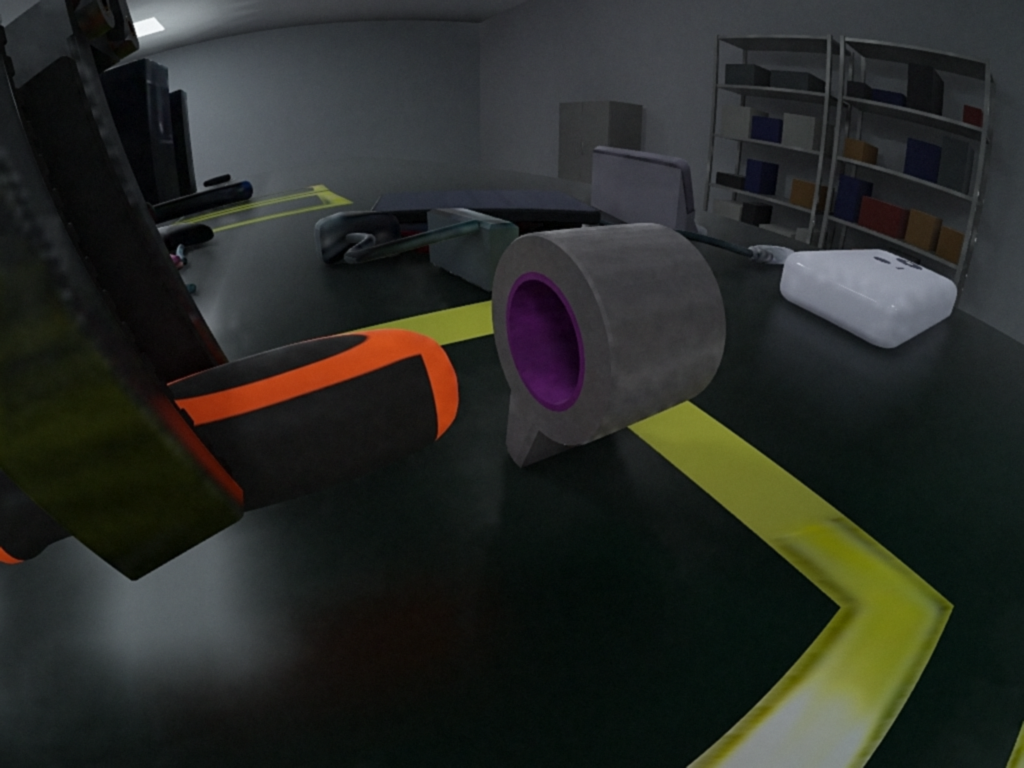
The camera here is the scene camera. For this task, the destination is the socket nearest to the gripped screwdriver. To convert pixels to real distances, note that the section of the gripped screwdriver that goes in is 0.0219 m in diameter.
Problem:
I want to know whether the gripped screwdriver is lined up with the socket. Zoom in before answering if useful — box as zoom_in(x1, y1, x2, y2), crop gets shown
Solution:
zoom_in(220, 160, 670, 610)
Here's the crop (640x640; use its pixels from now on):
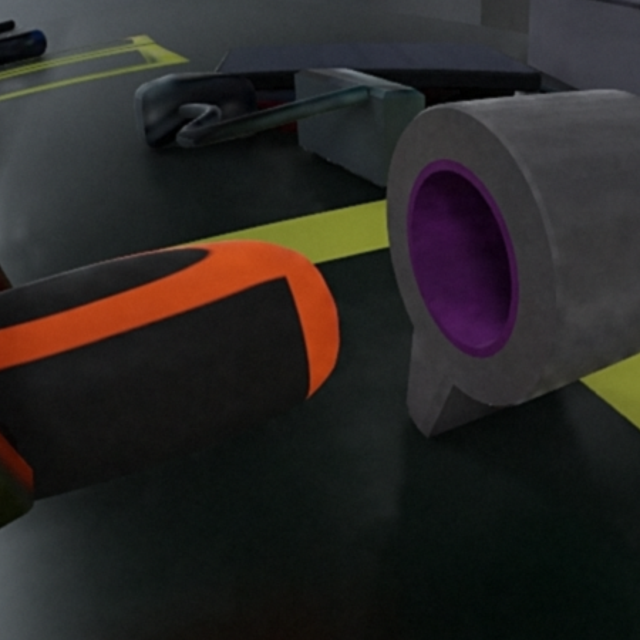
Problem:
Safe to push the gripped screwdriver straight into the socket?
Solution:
Not yet. Shift the gripped screwdriver 1.6 mm up in the image and 0.5 mm towards the camera. Then push it straight in.
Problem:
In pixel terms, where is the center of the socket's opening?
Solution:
(456, 260)
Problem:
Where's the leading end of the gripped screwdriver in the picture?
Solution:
(335, 306)
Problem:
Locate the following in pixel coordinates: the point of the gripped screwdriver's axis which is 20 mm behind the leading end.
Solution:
(167, 353)
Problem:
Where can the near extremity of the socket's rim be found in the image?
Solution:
(506, 246)
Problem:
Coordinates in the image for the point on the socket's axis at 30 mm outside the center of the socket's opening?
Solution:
(222, 322)
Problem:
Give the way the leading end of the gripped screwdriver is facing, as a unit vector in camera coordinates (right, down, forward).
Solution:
[0.87, -0.26, 0.42]
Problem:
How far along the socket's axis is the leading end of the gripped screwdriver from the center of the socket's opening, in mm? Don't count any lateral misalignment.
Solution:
16.7 mm
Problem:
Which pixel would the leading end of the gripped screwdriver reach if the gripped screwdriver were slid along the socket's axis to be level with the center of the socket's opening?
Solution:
(457, 273)
